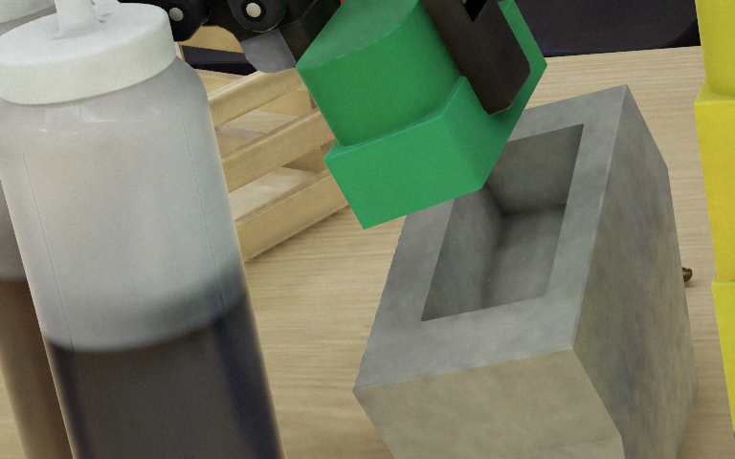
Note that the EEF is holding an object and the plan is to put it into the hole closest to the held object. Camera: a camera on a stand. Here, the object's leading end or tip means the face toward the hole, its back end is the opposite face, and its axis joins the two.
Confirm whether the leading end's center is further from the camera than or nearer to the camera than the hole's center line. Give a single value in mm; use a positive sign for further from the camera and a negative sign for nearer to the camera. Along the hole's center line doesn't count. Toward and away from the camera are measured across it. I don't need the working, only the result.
-15.0

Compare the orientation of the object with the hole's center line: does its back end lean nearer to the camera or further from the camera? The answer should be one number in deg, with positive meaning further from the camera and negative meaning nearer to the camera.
13.1

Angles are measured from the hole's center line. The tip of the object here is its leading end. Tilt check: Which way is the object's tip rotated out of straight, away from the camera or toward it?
The tip is rotated 13.1° toward the camera.
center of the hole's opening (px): (504, 219)
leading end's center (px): (458, 143)
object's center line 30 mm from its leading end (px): (398, 33)
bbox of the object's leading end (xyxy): [362, 63, 548, 230]
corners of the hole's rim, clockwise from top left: (468, 151), (584, 122), (546, 295), (419, 322)
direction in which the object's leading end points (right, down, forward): [0.47, 0.82, 0.32]
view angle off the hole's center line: 56.4°
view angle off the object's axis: 71.9°
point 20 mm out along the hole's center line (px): (471, 158)

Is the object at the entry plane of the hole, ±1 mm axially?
no
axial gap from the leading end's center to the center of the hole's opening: 34.5 mm
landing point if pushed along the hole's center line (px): (518, 251)
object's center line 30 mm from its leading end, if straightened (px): (403, 43)
